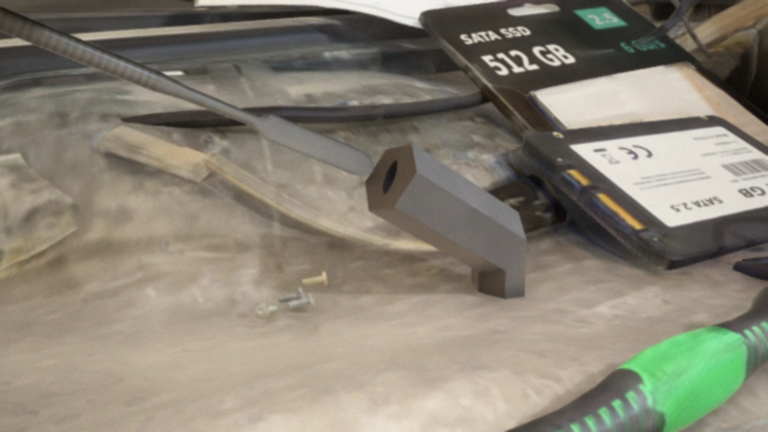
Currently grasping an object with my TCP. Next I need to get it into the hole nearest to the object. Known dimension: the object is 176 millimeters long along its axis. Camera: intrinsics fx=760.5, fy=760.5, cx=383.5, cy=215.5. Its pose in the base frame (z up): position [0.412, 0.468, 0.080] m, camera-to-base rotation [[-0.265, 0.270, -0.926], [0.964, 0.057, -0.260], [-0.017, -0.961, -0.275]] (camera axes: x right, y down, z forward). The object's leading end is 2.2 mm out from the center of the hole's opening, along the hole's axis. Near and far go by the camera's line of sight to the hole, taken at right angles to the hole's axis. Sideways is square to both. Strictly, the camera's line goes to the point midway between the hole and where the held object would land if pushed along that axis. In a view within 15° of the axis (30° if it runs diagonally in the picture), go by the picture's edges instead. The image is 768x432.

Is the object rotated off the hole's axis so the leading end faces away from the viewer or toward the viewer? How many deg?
toward, 1 deg

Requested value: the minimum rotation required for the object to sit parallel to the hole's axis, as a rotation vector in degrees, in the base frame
[-6, -5, 2]

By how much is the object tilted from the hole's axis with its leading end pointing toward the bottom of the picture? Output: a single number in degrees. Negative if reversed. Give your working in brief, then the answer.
Leading end at (373, 168)
50 mm back along its center line: (175, 89)
If it were straight, that would be at (191, 59)
The difference has a component of 33.5 px toward the bottom of the picture
At about 4.98 px/mm, that's 33.5 / 4.98 = 6.7 mm
Its rear end leans asin(6.7 / 50) = 8° that way, so its leading end points toward the top of the picture
Final answer: -8

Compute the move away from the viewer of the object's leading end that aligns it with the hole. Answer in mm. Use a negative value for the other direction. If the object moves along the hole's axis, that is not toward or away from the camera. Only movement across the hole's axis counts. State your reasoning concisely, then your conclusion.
Leading end at (373, 168), hole at (390, 177)
Gap along the axis ≈ 2.2 mm
Pushed straight in, it lands at (380, 172)
Its miss has a component of 11.0 px away from the viewer
Scale that way ≈ 2.33 px/mm
Offset = 11.0 / 2.33 = 4.7 mm
Final answer: -4.7

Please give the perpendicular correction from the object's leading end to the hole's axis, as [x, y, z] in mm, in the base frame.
[3.3, 3.4, -0.2]

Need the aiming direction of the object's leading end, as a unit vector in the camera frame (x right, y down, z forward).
[0.79, 0.29, 0.54]

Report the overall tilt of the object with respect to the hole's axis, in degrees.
8 deg
